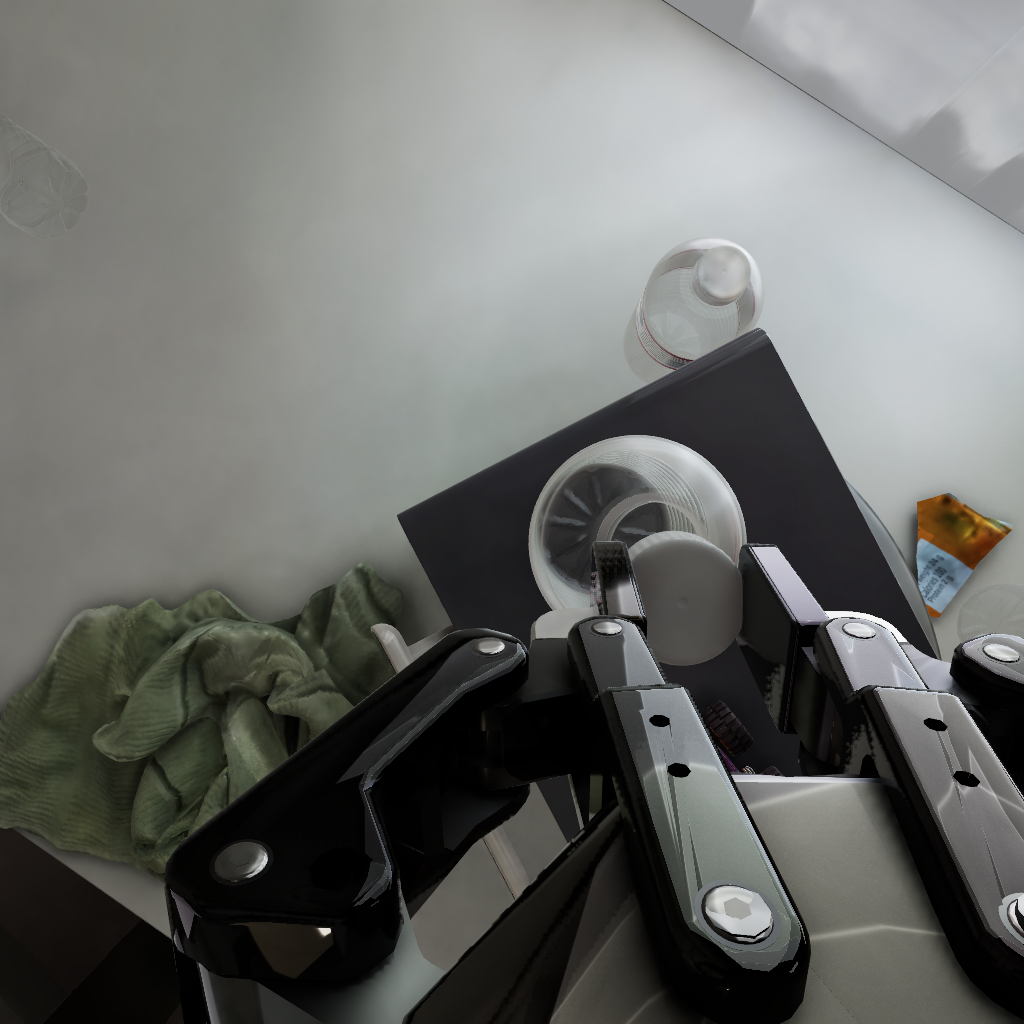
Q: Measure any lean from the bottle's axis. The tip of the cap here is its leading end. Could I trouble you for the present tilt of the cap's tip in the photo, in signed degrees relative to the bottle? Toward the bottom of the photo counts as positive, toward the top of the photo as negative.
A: -2°
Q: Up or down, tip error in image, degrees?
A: Up 2°
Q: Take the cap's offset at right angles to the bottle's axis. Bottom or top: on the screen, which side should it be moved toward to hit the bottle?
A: top
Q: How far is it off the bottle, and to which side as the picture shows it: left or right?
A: 1.0 mm to the right
